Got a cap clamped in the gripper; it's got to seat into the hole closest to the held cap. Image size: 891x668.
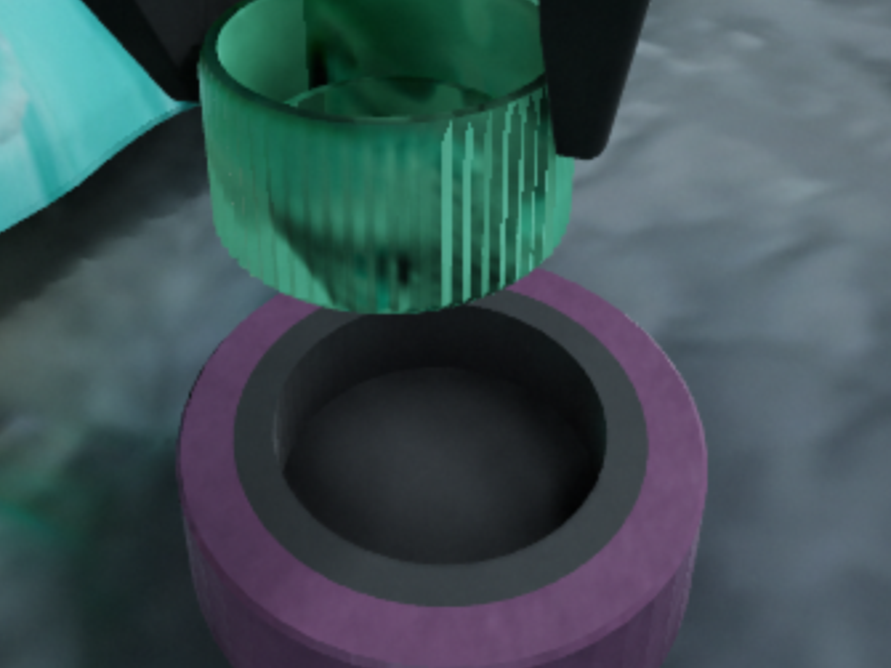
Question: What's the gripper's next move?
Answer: Swing the cap's top 3.1° nearer to the camera, pivoting on its bottom. Shift the cap 4 mm to the right and 2 mm further from the camera. Then guide it straight in.
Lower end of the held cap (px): (392,206)
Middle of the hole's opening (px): (438,416)
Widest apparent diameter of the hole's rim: 333 px
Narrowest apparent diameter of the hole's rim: 261 px
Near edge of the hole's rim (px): (443,565)
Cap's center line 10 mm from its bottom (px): (389,107)
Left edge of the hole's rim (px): (273,416)
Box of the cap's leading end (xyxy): [214, 119, 570, 321]
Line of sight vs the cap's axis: 56.2°
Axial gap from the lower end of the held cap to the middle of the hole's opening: 28 mm
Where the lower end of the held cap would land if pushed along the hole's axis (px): (397,428)
